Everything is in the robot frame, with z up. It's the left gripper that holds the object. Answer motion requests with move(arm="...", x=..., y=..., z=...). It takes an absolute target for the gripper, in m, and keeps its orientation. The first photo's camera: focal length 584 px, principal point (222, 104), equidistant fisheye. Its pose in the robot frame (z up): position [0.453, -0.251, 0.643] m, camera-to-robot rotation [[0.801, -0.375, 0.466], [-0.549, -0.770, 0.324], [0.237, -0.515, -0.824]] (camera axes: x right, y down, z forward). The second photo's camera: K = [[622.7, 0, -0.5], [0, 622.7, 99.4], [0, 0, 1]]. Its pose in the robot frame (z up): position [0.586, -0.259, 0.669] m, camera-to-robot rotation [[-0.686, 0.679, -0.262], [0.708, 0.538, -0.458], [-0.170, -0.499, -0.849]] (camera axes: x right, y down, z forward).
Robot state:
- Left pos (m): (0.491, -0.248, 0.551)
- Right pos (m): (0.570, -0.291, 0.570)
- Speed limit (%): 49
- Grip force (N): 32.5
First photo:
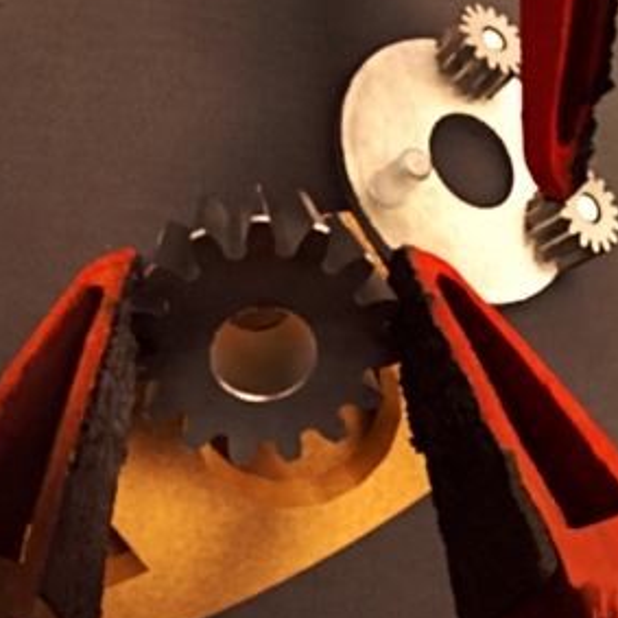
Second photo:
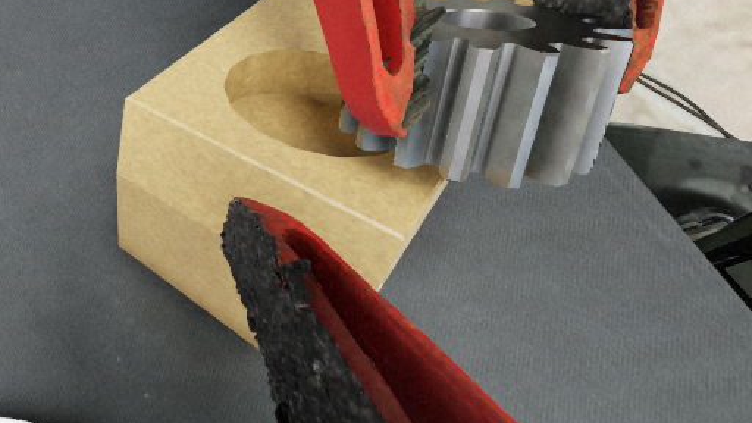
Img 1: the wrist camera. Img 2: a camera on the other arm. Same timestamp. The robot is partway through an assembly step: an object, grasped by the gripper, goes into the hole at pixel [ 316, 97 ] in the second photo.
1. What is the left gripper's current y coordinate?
-0.248 m

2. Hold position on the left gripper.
move(arm="left", x=0.491, y=-0.248, z=0.551)
